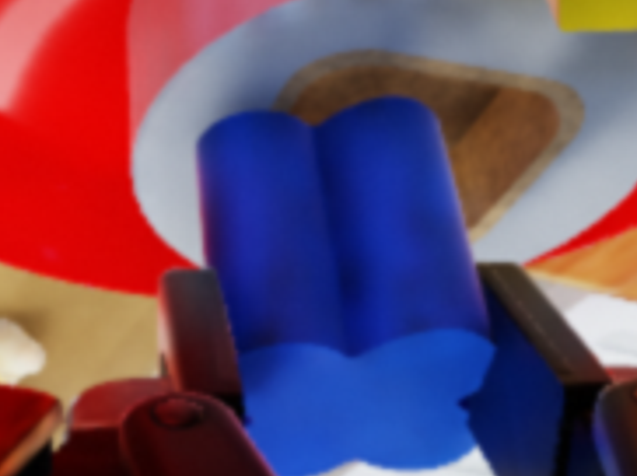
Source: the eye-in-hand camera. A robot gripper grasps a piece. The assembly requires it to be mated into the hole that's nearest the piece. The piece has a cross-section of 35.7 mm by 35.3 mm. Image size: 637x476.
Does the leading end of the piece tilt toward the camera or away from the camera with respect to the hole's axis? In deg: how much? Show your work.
If it were straight, the piece would be seen about 54° from end-on
It's seen about 50° from end-on
Its tail end leans 54 - 50 = 4° toward the camera, so its leading end points away from the camera
Final answer: away, 4 degrees
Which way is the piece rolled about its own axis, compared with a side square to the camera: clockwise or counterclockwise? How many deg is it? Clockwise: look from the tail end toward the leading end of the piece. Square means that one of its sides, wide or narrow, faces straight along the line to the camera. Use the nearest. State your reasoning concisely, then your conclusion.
Across its leading end, its midline runs from (198, 196) to (435, 174)
Square to the camera, that would run from (200, 204) to (435, 165)
So it's rolled about 6° clockwise
Final answer: clockwise, 6 degrees
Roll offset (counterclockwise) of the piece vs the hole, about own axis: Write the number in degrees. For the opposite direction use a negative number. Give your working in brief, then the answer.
Across its leading end, its midline runs from (198, 196) to (435, 174)
Matched to the hole, that would run from (204, 166) to (423, 203)
So it's rolled about 22° counterclockwise
Final answer: 22
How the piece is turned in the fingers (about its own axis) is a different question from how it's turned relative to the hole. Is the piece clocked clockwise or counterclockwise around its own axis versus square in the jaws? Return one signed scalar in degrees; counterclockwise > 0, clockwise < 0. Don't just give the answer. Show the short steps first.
Across its leading end, its midline runs from (198, 196) to (435, 174)
Square in the fingers, that would run from (198, 188) to (433, 182)
So it's rolled about 6° counterclockwise
Final answer: 6
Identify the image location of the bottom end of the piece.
(316, 185)
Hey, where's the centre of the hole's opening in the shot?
(394, 165)
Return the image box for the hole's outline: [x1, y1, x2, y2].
[223, 53, 587, 254]
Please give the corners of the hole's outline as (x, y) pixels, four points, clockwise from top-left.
(323, 53), (587, 101), (451, 254), (223, 221)
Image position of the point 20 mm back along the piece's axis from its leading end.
(334, 292)
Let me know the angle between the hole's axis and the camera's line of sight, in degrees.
54 degrees
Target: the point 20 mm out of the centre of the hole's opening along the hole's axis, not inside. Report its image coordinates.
(414, 278)
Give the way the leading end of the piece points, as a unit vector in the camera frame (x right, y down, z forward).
[-0.03, -0.78, 0.63]
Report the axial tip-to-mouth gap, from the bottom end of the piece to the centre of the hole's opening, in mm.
1.8 mm
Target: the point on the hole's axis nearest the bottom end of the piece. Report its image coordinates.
(396, 174)
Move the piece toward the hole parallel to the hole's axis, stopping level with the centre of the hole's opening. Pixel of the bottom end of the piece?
(314, 176)
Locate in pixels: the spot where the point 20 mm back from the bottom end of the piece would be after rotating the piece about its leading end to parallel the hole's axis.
(331, 299)
